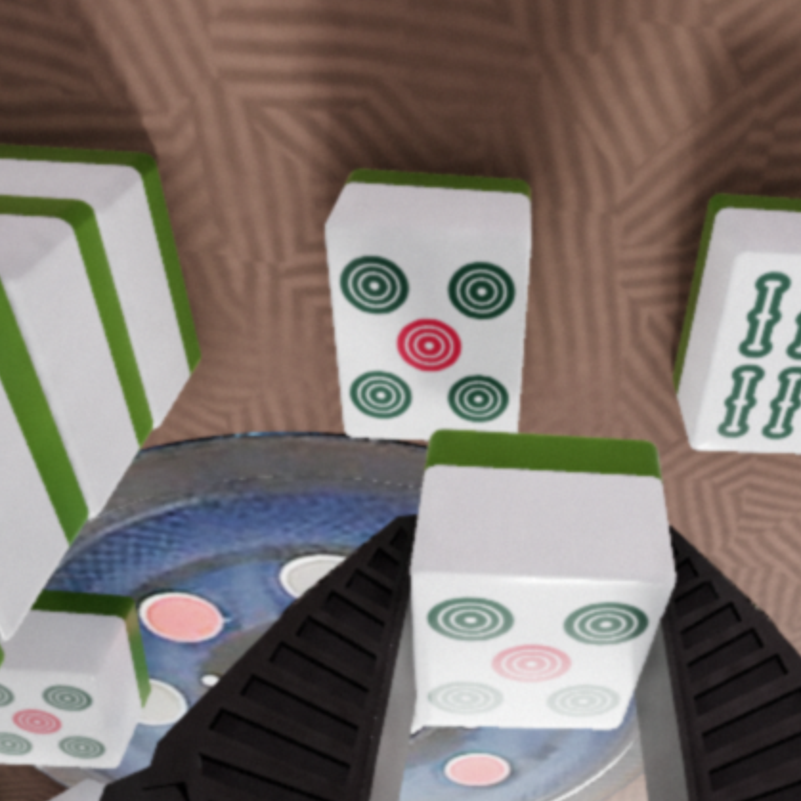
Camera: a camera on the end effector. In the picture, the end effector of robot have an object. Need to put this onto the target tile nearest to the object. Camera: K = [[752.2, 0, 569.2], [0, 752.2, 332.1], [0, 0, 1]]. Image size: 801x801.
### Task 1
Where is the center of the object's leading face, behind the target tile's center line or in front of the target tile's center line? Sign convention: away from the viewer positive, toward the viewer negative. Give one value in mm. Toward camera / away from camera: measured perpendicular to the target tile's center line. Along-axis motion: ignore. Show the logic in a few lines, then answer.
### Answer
Leading end at [532, 524], target tile at [429, 346]
Gap along the axis ≈ 26.4 mm
Pushed straight on, it lands at [531, 425]
Its miss has a component of 72.2 px away from the viewer
Scale that way ≈ 3.99 px/mm
Offset = 72.2 / 3.99 = 18.1 mm
So: +18.1

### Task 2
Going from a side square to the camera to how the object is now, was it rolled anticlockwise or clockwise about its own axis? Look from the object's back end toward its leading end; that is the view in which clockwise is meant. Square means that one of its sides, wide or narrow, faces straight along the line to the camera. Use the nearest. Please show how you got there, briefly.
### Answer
Across its leading end, its midline runs from [430, 519] to [632, 528]
Square to the camera, that would run from [430, 523] to [633, 524]
So it's rolled about 4° clockwise
So: Clockwise

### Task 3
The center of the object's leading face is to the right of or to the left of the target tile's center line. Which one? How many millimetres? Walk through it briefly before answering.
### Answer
Leading end at [532, 524], target tile at [429, 346]
Gap along the axis ≈ 26.4 mm
Pushed straight on, it lands at [531, 425]
Its miss has a component of 107.5 px to the right
Scale that way ≈ 5.09 px/mm
Offset = 107.5 / 5.09 = 21.1 mm
So: Right, 21.1 mm

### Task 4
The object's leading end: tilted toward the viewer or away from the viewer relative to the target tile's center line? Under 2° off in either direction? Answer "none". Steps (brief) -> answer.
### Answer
Leading end at [532, 524]
20 mm back along its center line: [531, 632]
If it were straight, that would be at [534, 623]
The difference has a component of 9.8 px away from the viewer
At about 3.97 px/mm, that's 9.8 / 3.97 = 2.5 mm
Its back end leans asin(2.5 / 20) = 7° that way, so its leading end points toward the viewer
So: Toward

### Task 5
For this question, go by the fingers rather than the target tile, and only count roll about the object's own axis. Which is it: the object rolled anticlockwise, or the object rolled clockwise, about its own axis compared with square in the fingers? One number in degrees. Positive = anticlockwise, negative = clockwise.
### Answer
-2
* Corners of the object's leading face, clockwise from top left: [430, 423], [659, 436], [611, 600], [431, 594]
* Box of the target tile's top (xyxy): [320, 220, 532, 447]
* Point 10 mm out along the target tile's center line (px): [423, 378]
